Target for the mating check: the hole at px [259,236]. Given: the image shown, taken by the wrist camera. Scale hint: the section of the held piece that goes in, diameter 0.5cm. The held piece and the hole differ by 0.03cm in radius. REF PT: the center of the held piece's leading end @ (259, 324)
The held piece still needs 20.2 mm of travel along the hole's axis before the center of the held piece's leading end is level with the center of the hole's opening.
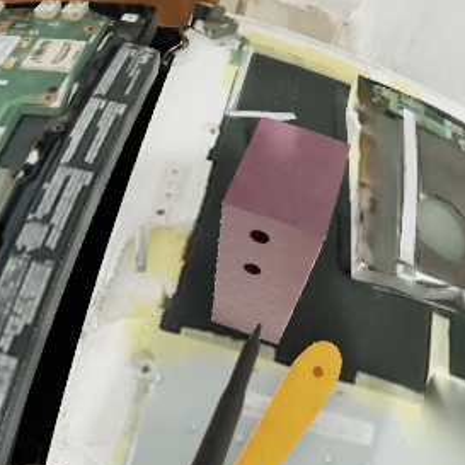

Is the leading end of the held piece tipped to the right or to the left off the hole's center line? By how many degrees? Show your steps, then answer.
Leading end at (259, 324)
30 mm back along its center line: (223, 424)
If it were straight, that would be at (222, 426)
The difference has a component of 0.1 px to the left
At about 3.98 px/mm, that's 0.1 / 3.98 = 0.0 mm
Its back end leans asin(0.0 / 30) = 0° that way
=> 0 degrees
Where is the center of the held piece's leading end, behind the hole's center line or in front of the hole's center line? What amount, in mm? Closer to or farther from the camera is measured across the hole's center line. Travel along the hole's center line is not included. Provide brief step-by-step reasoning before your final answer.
Leading end at (259, 324), hole at (259, 236)
Gap along the axis ≈ 20.2 mm
Pushed straight in, it lands at (280, 265)
Its miss has a component of 19.7 px away from the viewer
Scale that way ≈ 1.95 px/mm
Offset = 19.7 / 1.95 = 10.1 mm
=> 10.1 mm behind
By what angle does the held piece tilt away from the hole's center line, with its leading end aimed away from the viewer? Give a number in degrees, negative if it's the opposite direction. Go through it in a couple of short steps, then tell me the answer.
If it were straight, the held piece would be seen about 65° from end-on
It's seen about 61° from end-on
Its back end leans 65 - 61 = 4° toward the viewer, so its leading end points away from the viewer
=> 4
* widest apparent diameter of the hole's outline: 21 px
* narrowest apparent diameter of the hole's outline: 12 px
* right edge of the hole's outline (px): (269, 240)
